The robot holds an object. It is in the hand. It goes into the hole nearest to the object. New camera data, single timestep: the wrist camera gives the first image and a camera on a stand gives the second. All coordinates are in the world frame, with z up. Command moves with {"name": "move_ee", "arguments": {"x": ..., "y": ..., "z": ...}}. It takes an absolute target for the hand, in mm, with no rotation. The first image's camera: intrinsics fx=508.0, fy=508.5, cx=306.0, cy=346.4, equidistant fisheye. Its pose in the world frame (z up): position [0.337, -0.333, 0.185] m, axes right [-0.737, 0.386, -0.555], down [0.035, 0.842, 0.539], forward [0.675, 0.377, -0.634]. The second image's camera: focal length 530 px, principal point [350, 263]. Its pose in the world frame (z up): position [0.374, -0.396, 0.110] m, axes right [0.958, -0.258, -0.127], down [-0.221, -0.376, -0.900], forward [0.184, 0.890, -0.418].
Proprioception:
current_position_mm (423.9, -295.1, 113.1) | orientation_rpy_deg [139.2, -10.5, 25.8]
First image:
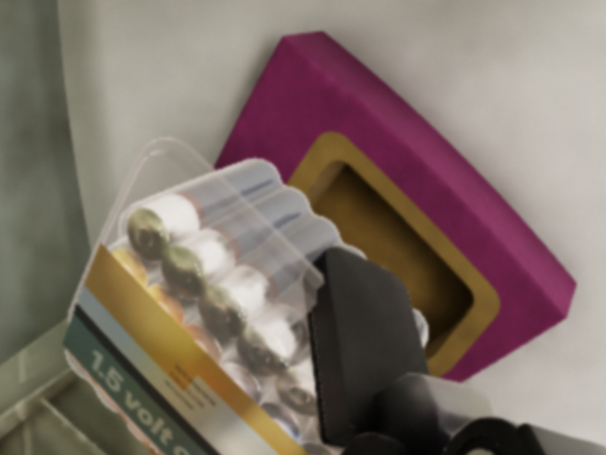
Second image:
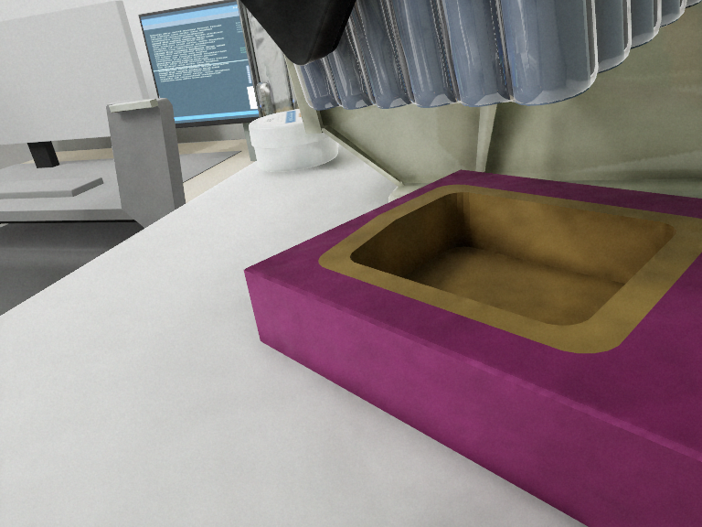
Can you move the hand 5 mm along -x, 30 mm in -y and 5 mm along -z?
{"name": "move_ee", "arguments": {"x": 418.9, "y": -325.1, "z": 108.1}}
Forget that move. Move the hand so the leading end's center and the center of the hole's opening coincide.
{"name": "move_ee", "arguments": {"x": 434.8, "y": -280.7, "z": 65.7}}
